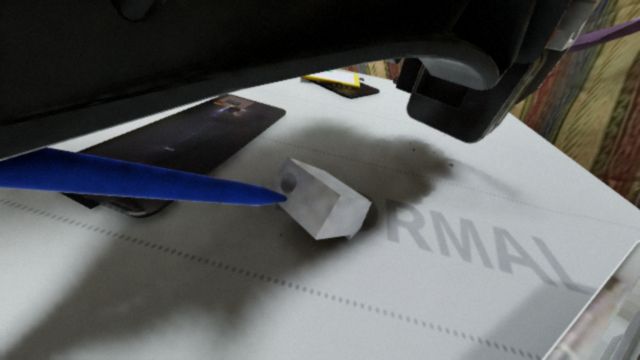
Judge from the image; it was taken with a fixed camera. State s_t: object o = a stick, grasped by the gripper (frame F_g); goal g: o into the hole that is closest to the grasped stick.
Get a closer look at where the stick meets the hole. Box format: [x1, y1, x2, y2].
[180, 110, 320, 250]
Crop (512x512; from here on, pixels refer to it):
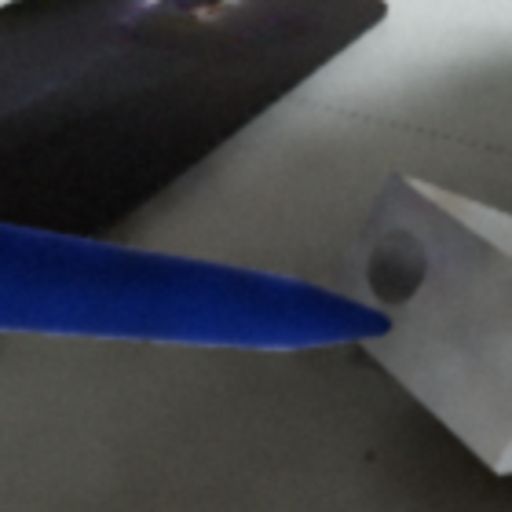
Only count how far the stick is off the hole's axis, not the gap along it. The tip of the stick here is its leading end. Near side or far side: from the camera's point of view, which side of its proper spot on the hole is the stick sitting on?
Near side
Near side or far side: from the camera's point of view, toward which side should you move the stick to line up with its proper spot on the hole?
Far side
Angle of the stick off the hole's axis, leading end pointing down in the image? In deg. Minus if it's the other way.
0
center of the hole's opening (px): [396, 266]
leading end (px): [388, 325]
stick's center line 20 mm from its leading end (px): [214, 303]
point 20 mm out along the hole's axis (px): [242, 232]
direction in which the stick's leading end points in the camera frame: [0.53, 0.16, 0.84]
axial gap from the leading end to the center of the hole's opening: 5.1 mm
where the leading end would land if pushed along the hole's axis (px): [421, 329]
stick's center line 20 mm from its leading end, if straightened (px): [213, 303]
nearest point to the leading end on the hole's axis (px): [363, 259]
